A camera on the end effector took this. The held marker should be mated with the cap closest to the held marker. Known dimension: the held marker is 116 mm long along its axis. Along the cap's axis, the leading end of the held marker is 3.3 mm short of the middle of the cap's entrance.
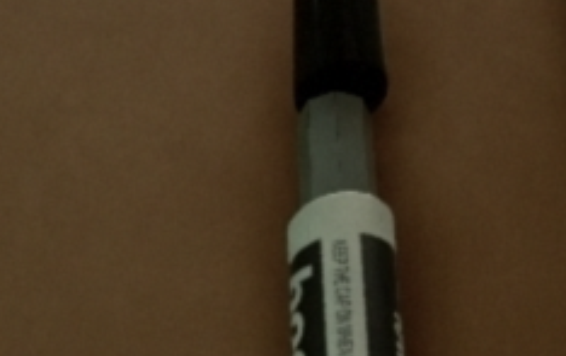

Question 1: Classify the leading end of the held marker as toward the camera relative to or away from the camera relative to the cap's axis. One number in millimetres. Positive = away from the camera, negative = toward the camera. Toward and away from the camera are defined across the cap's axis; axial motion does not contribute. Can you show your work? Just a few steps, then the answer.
Leading end at (333, 118), cap at (340, 94)
Gap along the axis ≈ 3.3 mm
Pushed straight in, it lands at (332, 104)
Its miss has a component of 8.5 px away from the camera
Scale that way ≈ 3.85 px/mm
Offset = 8.5 / 3.85 = 2.2 mm
Final answer: 2.2

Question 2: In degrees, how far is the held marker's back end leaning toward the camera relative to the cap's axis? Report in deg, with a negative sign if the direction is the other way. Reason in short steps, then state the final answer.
If it were straight, the held marker would be seen about 49° from end-on
It's seen about 47° from end-on
Its back end leans 49 - 47 = 2° toward the camera, so its leading end points away from the camera
Final answer: 2
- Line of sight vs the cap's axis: 48°
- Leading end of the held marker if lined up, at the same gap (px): (341, 108)
